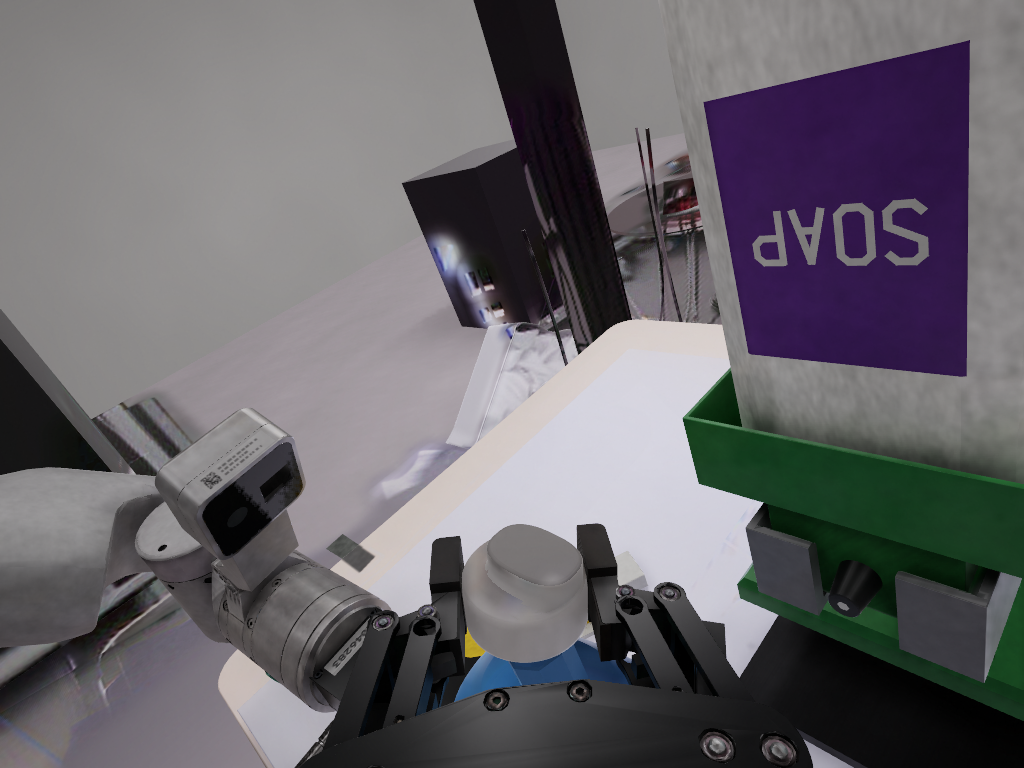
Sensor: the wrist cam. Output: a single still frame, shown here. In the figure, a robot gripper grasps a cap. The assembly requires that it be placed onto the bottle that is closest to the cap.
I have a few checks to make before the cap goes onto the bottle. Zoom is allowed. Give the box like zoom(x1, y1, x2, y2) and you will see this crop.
zoom(390, 520, 610, 740)
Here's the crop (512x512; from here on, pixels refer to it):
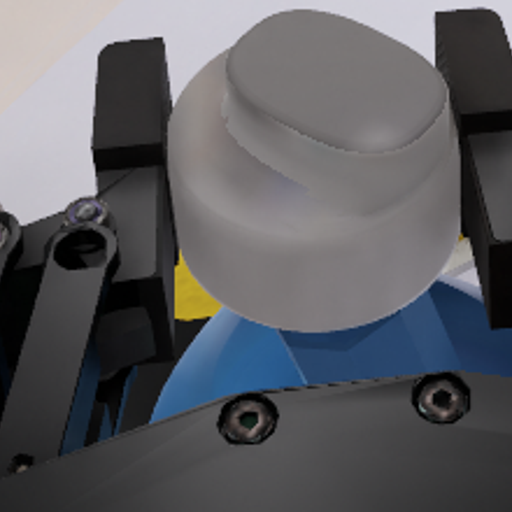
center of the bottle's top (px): (337, 281)
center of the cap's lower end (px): (318, 209)
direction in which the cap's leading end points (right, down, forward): [0.07, 0.88, 0.47]
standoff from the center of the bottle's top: 5 mm
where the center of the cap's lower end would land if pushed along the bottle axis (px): (331, 237)
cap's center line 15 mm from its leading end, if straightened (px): (275, 121)
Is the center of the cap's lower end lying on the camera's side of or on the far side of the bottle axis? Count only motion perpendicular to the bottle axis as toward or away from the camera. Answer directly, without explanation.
far side
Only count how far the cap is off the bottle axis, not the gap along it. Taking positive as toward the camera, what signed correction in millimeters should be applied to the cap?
+6 mm
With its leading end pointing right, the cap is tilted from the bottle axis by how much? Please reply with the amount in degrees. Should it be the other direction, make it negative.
-14.6
